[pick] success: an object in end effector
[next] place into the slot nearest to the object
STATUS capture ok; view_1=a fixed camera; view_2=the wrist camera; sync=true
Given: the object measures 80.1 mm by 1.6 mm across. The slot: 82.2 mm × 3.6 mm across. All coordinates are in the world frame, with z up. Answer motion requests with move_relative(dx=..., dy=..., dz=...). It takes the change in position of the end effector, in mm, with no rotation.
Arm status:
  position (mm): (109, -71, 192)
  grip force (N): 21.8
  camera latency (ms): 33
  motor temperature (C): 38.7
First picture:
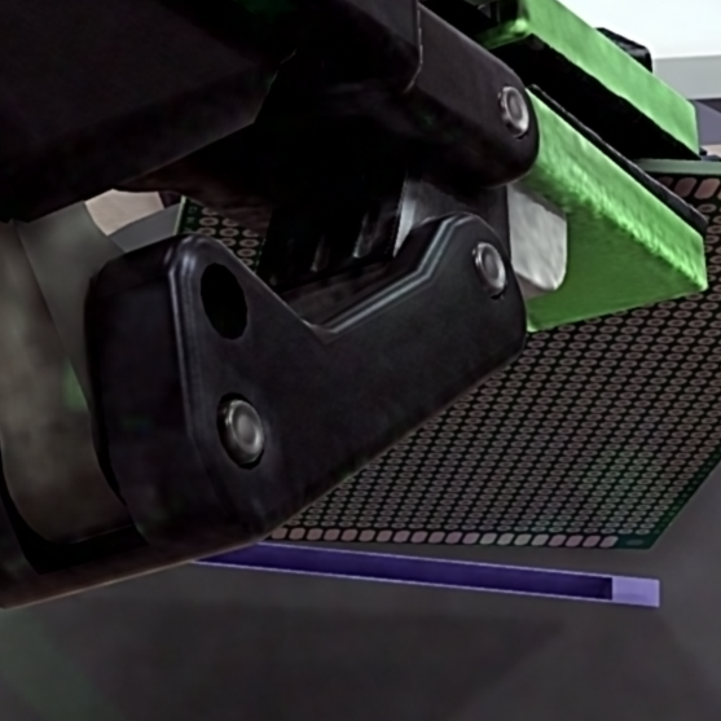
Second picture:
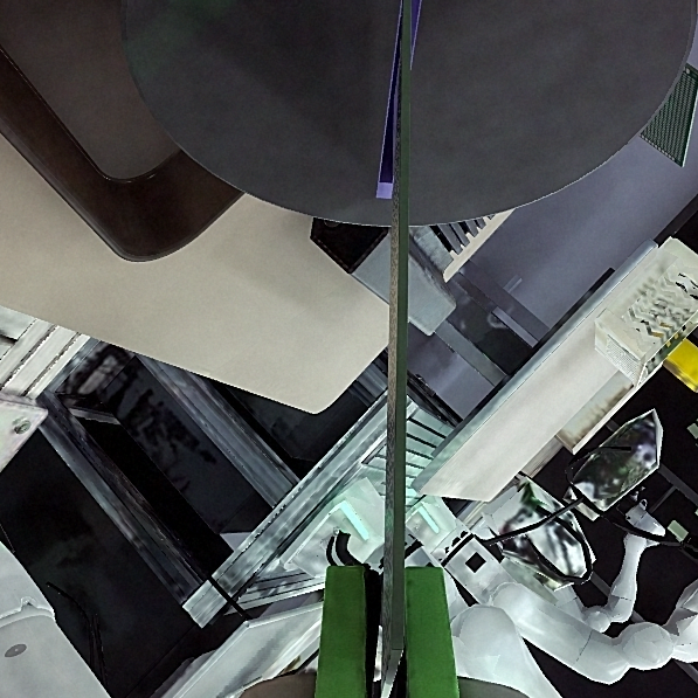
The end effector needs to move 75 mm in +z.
move_relative(dx=0, dy=0, dz=75)
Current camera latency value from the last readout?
33 ms
